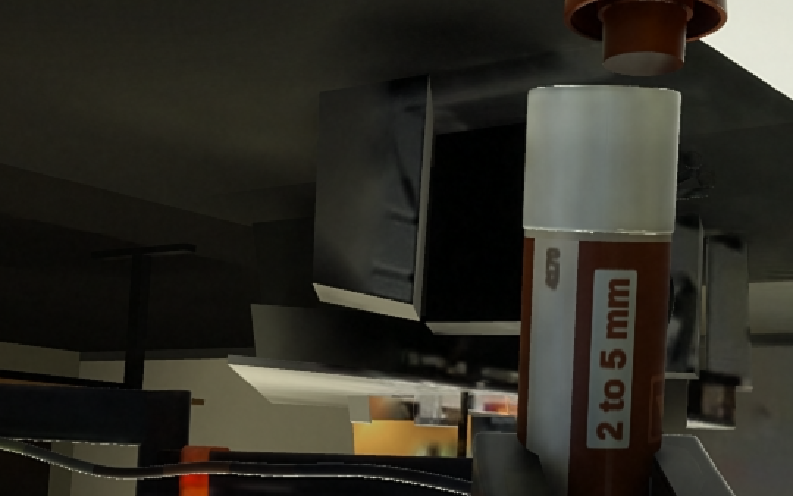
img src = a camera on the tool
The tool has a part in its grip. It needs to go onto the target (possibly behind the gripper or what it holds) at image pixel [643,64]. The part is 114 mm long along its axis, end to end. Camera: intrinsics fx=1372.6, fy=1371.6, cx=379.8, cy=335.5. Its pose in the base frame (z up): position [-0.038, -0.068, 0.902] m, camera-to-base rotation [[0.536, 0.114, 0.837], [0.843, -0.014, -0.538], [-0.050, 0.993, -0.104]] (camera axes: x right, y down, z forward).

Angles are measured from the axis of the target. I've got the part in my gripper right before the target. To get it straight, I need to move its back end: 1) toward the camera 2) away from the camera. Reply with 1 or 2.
1
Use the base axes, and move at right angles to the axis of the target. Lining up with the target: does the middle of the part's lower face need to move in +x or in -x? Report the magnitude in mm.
-x, 2 mm
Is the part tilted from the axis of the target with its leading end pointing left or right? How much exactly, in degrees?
Right, 1°
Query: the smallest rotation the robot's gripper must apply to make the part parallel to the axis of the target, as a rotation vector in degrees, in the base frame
[-5, -11, 0]
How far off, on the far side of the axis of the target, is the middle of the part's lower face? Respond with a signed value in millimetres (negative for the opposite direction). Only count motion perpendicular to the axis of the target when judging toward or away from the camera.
4
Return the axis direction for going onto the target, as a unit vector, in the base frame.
[0.00, 0.00, -1.00]
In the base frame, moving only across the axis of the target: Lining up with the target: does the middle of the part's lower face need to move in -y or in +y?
+y
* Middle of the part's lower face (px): (603, 90)
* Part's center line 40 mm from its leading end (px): (588, 425)
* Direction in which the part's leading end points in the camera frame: [0.03, -0.99, -0.11]
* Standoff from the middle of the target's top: 2 mm
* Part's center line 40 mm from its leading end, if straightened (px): (592, 429)
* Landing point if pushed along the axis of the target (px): (604, 73)
